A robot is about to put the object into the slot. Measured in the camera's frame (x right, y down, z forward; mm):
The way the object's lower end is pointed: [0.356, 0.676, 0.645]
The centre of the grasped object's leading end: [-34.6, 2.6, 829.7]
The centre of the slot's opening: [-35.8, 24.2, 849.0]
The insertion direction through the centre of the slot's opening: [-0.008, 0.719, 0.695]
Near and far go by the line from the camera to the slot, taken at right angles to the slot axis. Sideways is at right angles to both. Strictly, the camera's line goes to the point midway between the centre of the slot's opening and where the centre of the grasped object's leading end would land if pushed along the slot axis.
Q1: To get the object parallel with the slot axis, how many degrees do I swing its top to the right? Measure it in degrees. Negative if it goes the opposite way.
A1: 21

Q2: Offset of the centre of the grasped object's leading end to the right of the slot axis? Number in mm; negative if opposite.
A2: 1

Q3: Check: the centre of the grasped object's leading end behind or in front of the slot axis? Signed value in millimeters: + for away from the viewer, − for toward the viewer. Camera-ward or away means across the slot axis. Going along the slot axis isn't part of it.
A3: 1

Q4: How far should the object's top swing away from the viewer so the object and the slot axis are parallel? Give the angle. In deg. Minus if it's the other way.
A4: -2
